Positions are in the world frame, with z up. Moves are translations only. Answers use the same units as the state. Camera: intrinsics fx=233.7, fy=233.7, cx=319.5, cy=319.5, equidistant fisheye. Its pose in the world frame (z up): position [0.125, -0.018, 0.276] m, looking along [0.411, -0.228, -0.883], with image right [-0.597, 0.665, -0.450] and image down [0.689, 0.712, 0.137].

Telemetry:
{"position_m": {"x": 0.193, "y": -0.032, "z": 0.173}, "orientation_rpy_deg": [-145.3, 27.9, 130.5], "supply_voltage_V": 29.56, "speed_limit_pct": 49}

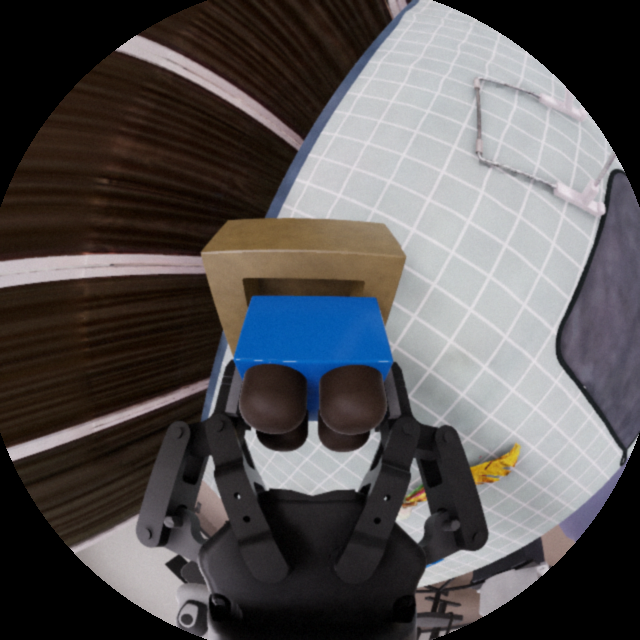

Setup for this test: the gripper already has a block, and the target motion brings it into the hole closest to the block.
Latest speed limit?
49%

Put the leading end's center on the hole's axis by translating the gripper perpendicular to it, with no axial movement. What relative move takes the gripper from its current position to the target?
{"x": 0.001, "y": -0.005, "z": 0.004}
